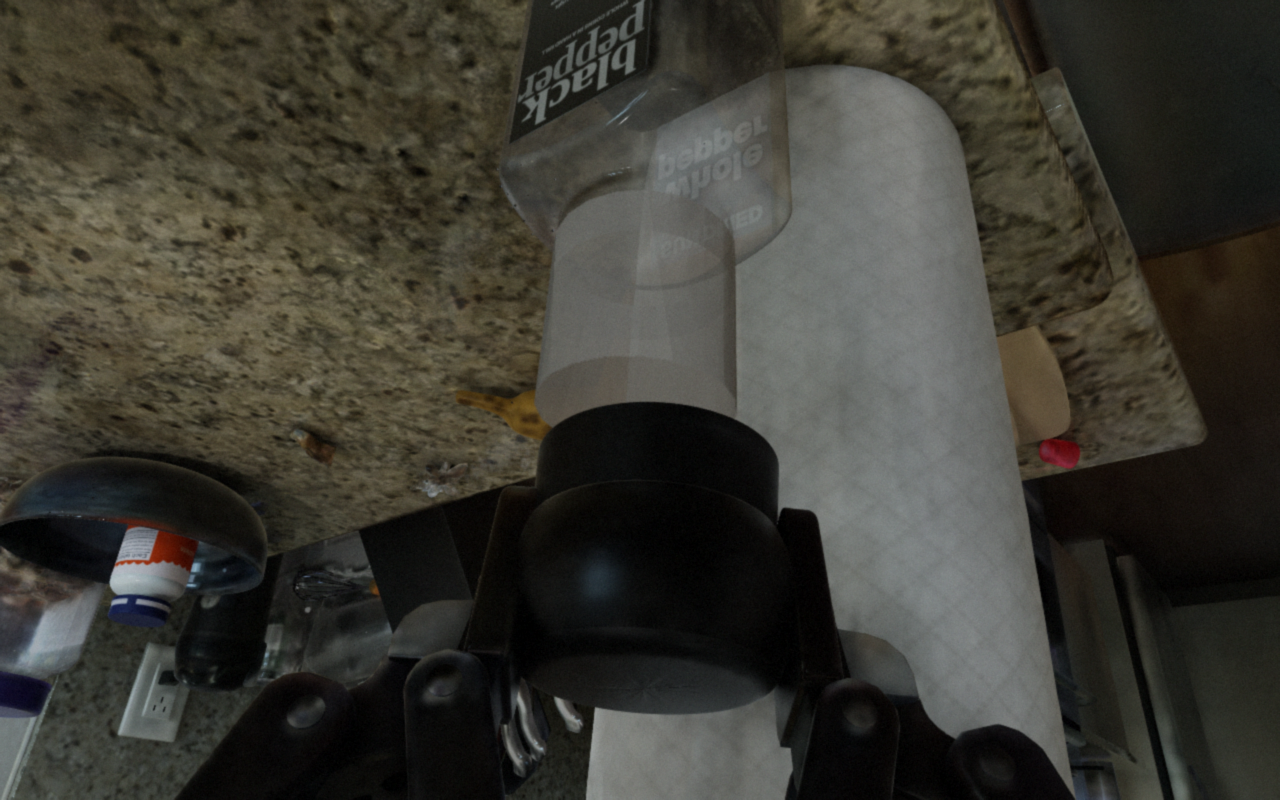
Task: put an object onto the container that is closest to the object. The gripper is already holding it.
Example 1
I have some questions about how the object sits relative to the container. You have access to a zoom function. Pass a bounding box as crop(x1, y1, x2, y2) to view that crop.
crop(460, 230, 970, 740)
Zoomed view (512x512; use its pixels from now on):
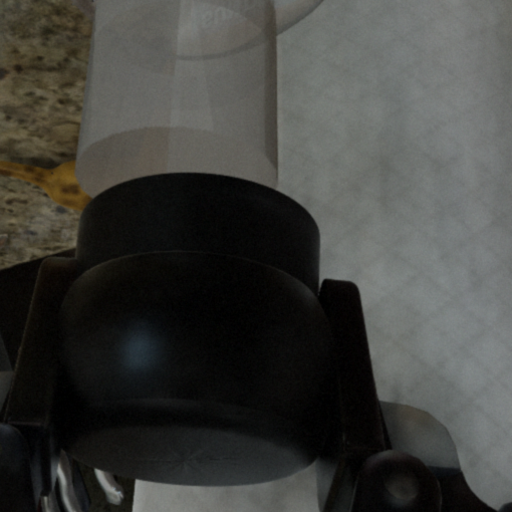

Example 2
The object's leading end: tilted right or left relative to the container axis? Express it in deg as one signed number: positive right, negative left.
1

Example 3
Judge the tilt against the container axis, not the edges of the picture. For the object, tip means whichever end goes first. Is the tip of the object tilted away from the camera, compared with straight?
Yes

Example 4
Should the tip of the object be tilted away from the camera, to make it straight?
No

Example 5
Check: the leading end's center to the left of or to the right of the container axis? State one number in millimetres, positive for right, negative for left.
5

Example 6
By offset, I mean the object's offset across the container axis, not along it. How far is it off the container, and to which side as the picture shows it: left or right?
5 mm to the right
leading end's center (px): (198, 237)
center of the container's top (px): (175, 180)
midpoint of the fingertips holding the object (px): (194, 291)
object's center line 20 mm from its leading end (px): (192, 331)
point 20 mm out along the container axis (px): (170, 270)
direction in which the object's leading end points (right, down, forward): [0.07, -0.84, 0.55]
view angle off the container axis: 62 deg
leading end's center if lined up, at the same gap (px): (172, 235)
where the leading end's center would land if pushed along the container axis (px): (200, 181)
